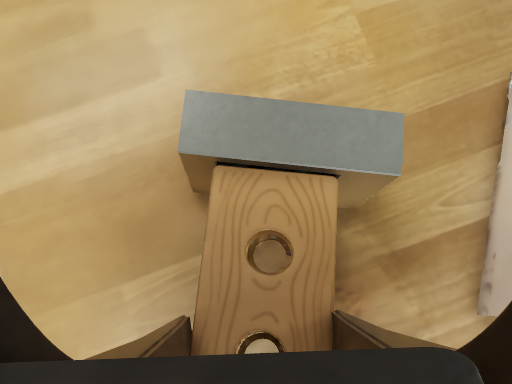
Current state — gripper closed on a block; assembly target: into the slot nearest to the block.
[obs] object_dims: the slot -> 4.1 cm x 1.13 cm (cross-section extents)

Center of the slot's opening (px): (277, 171)
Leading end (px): (275, 172)
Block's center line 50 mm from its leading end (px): (261, 329)
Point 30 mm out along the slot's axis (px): (268, 262)
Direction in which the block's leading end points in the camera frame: [0.09, -0.94, 0.33]

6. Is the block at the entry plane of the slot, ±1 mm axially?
Yes
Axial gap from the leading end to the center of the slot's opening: 0.9 mm
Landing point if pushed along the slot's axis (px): (275, 170)

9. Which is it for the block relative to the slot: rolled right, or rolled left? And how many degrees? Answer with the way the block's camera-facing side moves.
Left, 4 degrees

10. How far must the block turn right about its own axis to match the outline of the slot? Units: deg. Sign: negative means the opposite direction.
4

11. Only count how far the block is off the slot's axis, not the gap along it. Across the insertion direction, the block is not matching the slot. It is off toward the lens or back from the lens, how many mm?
Toward the lens, 2.3 mm.

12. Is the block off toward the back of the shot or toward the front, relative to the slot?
Toward the front

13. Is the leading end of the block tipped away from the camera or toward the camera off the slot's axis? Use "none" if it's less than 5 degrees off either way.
Away

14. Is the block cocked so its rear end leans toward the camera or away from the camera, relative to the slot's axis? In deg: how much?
Toward, 7 degrees

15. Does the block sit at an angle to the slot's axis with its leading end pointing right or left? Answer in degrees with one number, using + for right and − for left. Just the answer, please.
0
